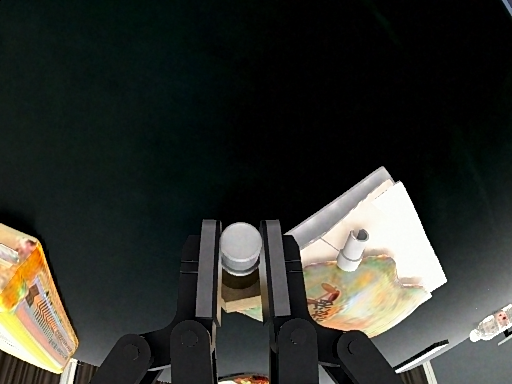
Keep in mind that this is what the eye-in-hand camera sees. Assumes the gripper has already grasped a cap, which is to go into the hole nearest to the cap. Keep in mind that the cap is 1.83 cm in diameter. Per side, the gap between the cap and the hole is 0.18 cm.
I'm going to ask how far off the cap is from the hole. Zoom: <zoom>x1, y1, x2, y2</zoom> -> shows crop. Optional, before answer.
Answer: <zoom>200, 210, 310, 320</zoom>
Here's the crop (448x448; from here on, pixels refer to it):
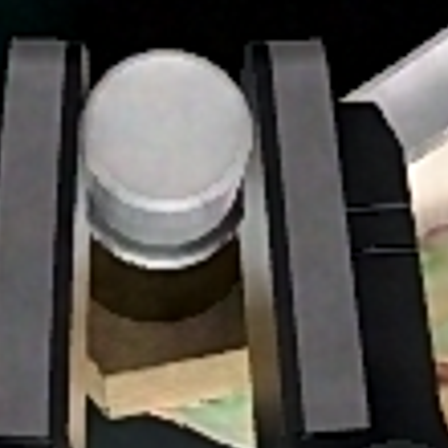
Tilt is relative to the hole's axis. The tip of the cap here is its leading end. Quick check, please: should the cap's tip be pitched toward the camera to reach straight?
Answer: Yes
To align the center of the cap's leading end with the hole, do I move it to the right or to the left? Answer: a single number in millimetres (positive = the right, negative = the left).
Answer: -0.3
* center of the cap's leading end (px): (162, 182)
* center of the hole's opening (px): (156, 232)
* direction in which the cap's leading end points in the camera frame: [-0.08, 0.48, 0.87]
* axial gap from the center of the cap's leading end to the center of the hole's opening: 14.2 mm
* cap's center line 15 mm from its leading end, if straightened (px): (166, 120)
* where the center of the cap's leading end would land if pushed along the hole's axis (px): (159, 229)
